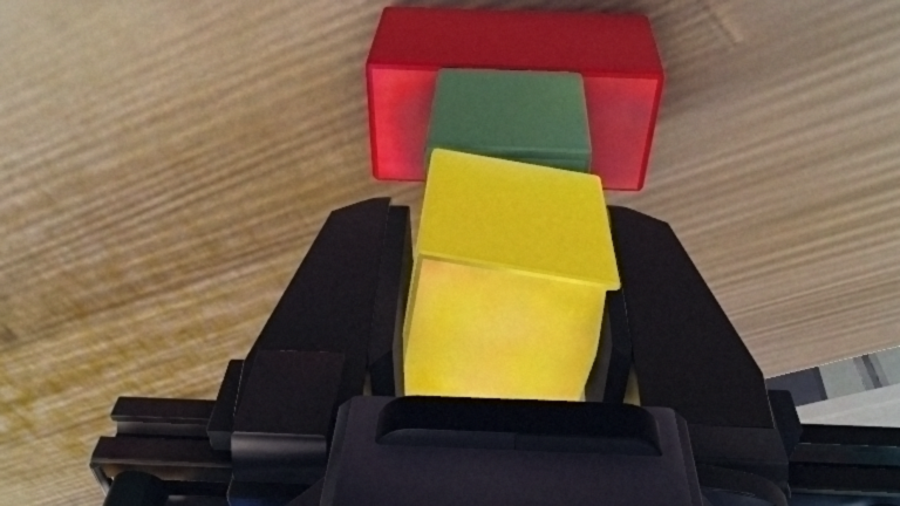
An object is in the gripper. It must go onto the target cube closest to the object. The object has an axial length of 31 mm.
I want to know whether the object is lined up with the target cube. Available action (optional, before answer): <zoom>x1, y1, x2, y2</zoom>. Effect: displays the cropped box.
<zoom>300, 40, 720, 460</zoom>
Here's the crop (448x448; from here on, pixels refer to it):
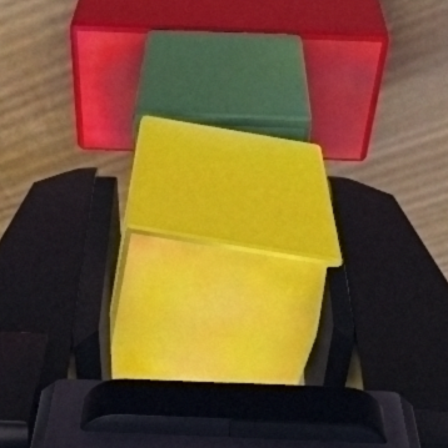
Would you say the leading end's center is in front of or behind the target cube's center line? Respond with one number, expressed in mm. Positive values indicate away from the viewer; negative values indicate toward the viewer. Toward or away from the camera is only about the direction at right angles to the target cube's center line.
-1
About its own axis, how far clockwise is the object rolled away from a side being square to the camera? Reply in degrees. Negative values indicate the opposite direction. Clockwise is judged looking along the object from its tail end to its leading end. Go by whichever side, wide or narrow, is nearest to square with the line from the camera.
11
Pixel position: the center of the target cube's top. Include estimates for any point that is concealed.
(218, 189)
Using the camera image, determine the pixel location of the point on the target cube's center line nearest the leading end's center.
(217, 205)
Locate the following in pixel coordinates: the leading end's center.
(214, 202)
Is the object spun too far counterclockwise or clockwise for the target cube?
Clockwise
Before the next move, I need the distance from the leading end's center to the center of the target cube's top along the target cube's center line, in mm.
4 mm
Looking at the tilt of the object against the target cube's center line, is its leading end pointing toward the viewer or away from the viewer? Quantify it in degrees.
Away, 4°
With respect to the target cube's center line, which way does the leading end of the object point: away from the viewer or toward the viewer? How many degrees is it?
Away, 4°
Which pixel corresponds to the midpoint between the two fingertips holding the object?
(212, 228)
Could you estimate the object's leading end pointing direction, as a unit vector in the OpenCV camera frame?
[0.06, -0.58, 0.81]
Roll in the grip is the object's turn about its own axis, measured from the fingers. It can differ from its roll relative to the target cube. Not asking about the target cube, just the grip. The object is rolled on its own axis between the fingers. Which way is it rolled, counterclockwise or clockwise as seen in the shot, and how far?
Clockwise, 9°
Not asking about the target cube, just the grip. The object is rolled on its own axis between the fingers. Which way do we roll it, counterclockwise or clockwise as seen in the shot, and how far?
Counterclockwise, 9°
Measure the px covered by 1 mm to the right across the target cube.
5.9
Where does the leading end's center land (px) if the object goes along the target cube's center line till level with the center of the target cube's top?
(214, 187)
